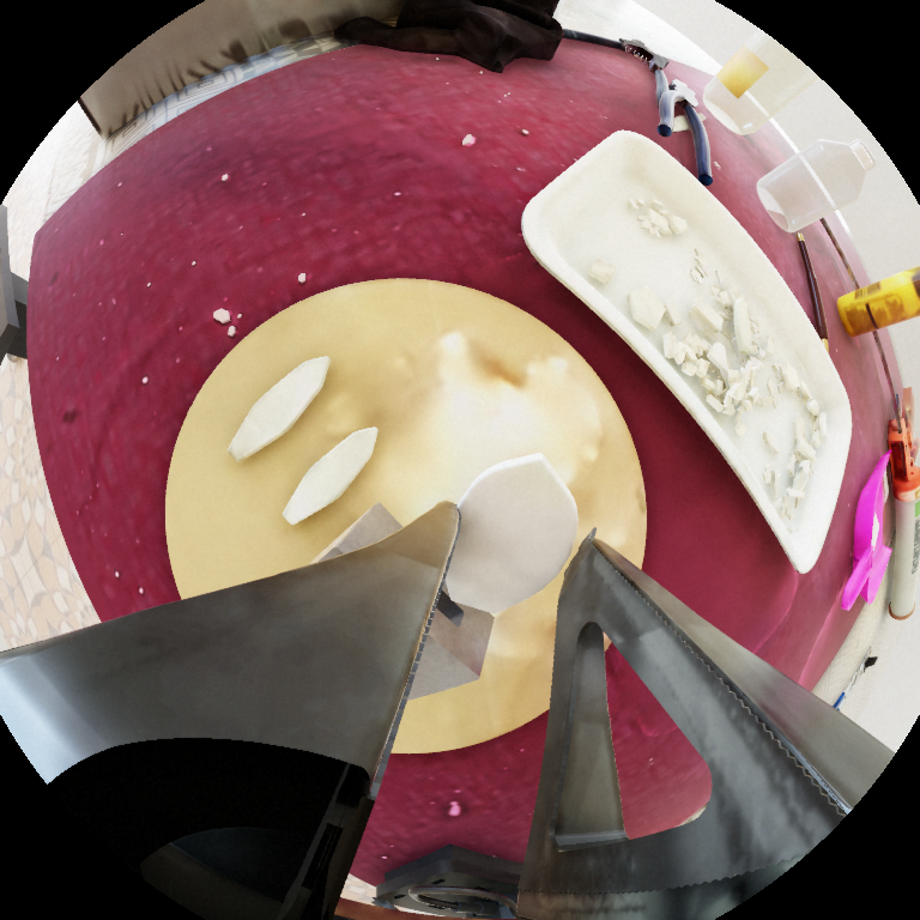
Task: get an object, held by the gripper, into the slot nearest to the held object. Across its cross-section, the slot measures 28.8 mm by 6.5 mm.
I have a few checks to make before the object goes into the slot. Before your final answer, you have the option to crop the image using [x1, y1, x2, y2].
[280, 330, 770, 820]
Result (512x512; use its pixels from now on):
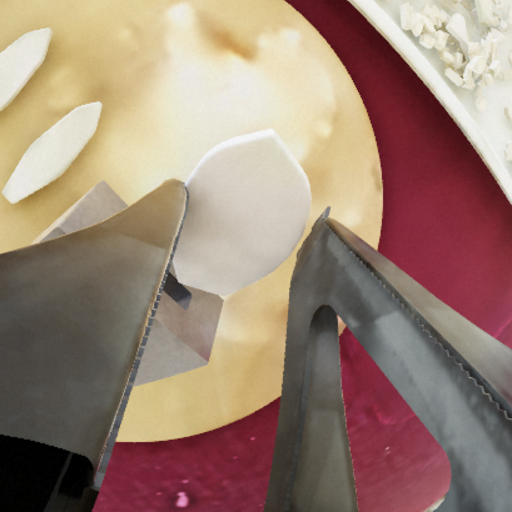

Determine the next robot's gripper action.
Swing the object's rear end 24° down in the image and 14° farther from the camera, pivoting on its leading end. Shift the object 10 mm up in the image and 3 mm closer to the camera. Then push it straight in.

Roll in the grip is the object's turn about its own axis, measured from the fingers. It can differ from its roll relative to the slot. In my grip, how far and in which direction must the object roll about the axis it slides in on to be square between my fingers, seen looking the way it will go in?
5° counterclockwise

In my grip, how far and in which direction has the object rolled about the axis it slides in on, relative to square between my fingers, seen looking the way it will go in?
5° clockwise
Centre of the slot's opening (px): [149, 264]
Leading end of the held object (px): [200, 286]
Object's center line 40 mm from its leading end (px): [276, 140]
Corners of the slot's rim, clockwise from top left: [112, 215], [193, 294], [186, 311], [100, 229]
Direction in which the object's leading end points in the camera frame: [-0.32, 0.85, 0.42]
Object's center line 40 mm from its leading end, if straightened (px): [352, 196]
